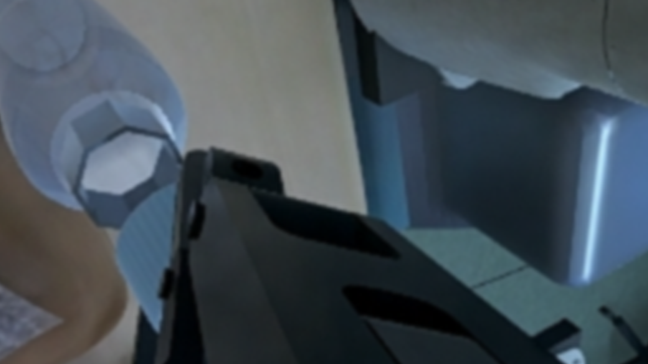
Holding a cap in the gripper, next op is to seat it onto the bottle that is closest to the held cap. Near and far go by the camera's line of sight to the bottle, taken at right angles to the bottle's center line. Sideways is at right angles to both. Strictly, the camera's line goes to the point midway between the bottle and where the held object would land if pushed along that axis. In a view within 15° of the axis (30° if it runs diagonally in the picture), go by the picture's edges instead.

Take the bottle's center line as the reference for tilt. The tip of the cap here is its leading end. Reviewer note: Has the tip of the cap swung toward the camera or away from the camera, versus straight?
The tip has swung 16° toward the camera.
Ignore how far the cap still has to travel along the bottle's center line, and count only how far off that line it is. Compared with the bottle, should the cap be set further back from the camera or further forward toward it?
Further forward
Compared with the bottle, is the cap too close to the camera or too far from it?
Too far
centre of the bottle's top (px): (132, 181)
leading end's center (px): (181, 231)
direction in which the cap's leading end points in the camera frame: [-0.48, -0.67, 0.57]
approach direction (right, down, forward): [-0.40, -0.50, 0.77]
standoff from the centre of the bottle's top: 11 mm
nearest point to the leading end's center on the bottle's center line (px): (145, 202)
